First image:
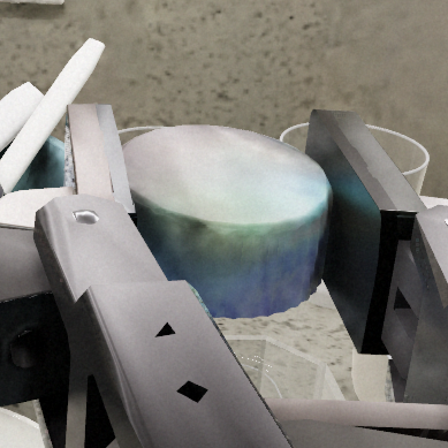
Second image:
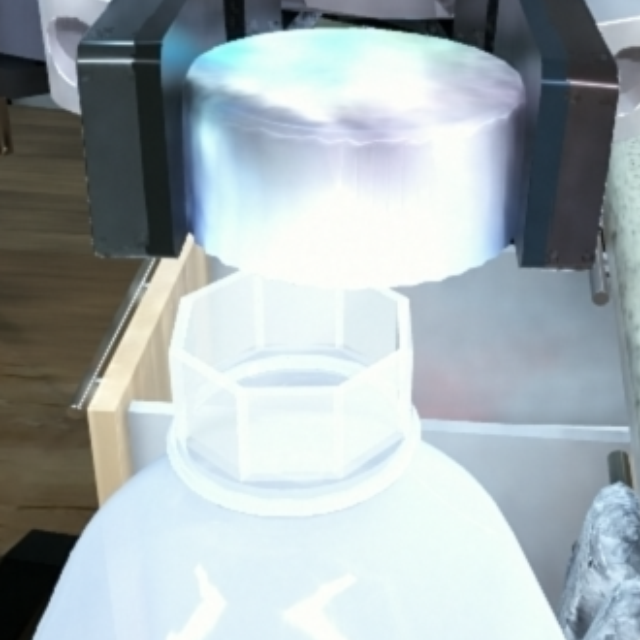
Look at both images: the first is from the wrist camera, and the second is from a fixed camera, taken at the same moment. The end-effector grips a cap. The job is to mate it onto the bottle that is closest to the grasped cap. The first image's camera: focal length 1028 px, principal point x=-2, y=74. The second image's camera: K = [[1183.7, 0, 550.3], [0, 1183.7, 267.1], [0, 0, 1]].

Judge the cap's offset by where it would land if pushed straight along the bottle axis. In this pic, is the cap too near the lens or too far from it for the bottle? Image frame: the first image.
Too far
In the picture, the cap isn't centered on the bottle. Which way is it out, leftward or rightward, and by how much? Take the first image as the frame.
Leftward, 8.5 mm
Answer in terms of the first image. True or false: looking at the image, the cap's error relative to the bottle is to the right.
False
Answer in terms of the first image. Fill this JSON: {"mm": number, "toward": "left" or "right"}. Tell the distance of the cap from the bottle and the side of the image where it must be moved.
{"mm": 8.5, "toward": "right"}
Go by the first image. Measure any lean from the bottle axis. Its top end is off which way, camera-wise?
Toward the camera.
